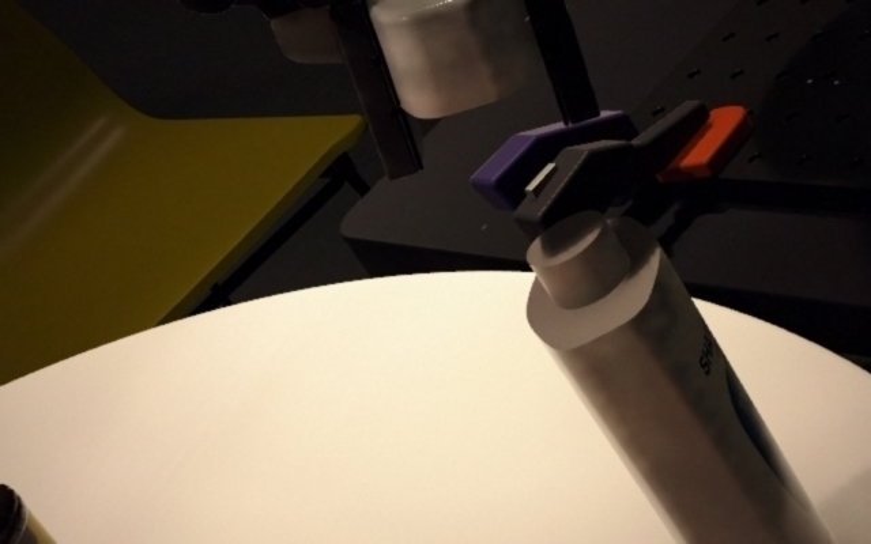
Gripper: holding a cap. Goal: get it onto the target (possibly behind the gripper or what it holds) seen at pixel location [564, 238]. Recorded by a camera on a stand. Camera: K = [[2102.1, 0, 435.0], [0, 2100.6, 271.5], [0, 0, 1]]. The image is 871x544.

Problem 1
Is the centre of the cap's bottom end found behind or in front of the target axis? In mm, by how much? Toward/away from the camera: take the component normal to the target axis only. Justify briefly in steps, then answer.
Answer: Lower end at [469, 69], target at [564, 238]
Gap along the axis ≈ 41.9 mm
Pushed straight on, it lands at [573, 231]
Its miss has a component of 0.4 px away from the viewer
Scale that way ≈ 2.11 px/mm
Offset = 0.4 / 2.11 = 0.2 mm
Answer: behind, 0.2 mm
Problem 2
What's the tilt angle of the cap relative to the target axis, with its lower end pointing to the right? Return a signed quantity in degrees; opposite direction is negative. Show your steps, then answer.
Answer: Lower end at [469, 69]
10 mm back along its center line: [453, 23]
If it were straight, that would be at [443, 28]
The difference has a component of 12.1 px to the right
At about 5.17 px/mm, that's 12.1 / 5.17 = 2.3 mm
Its upper end leans asin(2.3 / 10) = 13° that way, so its lower end points to the left
Answer: -13
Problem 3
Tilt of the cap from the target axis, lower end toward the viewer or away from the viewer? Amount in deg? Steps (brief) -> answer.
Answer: If it were straight, the cap would be seen about 70° from end-on
It's seen about 71° from end-on
Its upper end leans 71 - 70 = 1° away from the viewer, so its lower end points toward the viewer
Answer: toward, 1 deg
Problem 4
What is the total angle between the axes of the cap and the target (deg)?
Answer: 14 deg
